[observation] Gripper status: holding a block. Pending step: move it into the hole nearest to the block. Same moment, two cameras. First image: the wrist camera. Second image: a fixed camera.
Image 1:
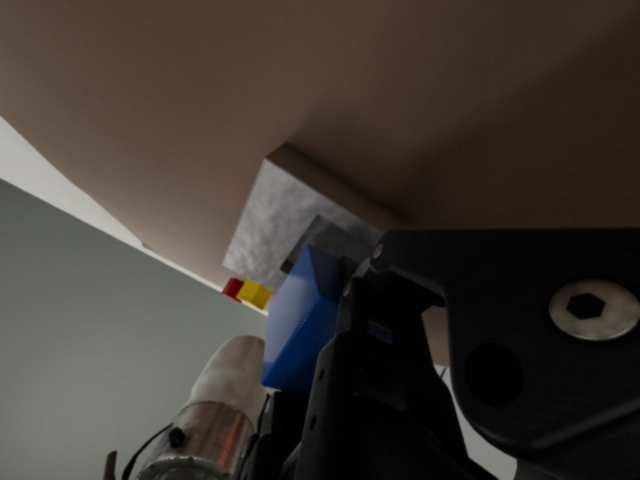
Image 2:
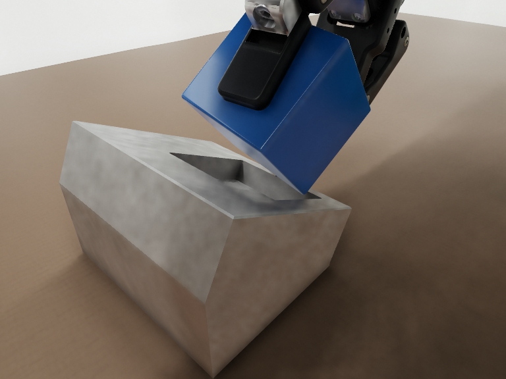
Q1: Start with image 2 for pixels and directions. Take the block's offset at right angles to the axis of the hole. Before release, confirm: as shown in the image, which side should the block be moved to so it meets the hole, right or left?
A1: Right

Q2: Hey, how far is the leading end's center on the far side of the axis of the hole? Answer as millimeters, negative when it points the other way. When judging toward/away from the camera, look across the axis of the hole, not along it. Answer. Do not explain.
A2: -10

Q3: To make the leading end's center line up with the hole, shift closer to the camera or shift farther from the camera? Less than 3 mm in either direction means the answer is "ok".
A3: farther

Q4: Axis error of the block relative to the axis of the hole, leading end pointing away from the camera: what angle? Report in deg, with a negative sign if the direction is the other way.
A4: -12

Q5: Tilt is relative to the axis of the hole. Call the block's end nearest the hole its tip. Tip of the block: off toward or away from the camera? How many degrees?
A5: Toward, 12°

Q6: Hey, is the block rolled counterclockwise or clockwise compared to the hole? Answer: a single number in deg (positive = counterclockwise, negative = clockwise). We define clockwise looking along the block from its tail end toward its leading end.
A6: 0

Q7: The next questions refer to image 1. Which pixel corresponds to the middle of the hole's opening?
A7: (332, 265)

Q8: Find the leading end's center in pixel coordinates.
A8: (322, 291)

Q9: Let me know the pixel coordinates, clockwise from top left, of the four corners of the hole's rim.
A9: (317, 213), (394, 261), (343, 304), (278, 269)

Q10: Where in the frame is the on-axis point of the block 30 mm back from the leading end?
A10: (331, 327)

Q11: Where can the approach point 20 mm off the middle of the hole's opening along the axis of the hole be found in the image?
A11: (327, 289)

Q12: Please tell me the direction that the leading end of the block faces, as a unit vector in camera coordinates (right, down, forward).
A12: [-0.14, -0.37, 0.92]

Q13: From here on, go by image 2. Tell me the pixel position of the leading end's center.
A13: (244, 148)

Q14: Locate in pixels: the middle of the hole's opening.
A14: (248, 176)

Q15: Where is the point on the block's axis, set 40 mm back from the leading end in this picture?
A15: (302, 74)

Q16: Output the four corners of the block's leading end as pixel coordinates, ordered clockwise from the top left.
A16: (178, 95), (260, 152), (305, 196), (234, 145)

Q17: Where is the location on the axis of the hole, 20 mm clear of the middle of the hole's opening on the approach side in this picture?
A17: (261, 134)

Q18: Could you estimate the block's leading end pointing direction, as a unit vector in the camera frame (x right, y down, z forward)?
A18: [-0.61, 0.79, 0.01]

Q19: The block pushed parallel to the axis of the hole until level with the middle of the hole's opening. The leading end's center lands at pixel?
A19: (235, 177)

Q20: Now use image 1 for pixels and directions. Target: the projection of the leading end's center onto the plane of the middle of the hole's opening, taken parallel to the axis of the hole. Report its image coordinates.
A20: (325, 276)

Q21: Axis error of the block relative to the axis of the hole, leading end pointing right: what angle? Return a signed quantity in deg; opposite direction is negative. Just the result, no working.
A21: -16

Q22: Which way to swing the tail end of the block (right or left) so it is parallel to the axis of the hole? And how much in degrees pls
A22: left, 16°
